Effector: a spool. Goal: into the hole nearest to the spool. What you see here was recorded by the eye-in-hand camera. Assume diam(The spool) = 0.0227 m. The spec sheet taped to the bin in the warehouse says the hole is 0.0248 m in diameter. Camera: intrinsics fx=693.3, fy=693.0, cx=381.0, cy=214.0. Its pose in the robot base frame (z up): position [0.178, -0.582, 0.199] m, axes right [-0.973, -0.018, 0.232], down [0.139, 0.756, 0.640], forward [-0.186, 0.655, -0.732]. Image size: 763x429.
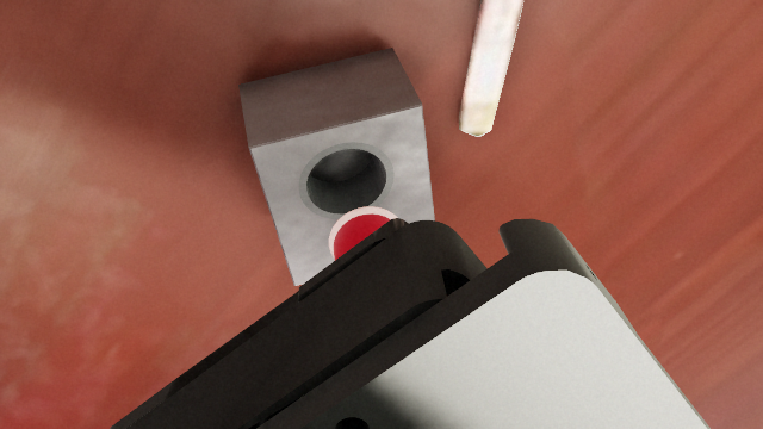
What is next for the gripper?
Swing the spool's tail end 3° to the right and 9° further from the camera, pivoting on its leading end. Shift the spool 7.5 mm nearer to the camera. Then guide it straight in.

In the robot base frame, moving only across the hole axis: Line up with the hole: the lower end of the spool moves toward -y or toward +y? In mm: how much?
7.2 mm -y

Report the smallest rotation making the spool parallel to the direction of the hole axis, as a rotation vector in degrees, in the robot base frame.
[-8, -5, 0]

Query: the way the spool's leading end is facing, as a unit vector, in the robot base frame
[-0.08, 0.15, -0.99]

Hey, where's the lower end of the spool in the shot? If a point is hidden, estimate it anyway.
(367,238)

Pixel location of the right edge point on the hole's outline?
(385,170)

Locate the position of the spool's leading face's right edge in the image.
(404,227)

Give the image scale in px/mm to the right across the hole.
3.3

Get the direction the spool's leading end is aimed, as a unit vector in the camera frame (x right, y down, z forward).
[-0.15, -0.53, 0.83]

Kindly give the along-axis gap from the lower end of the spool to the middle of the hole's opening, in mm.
18.3

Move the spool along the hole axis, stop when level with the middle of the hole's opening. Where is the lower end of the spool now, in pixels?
(354,199)
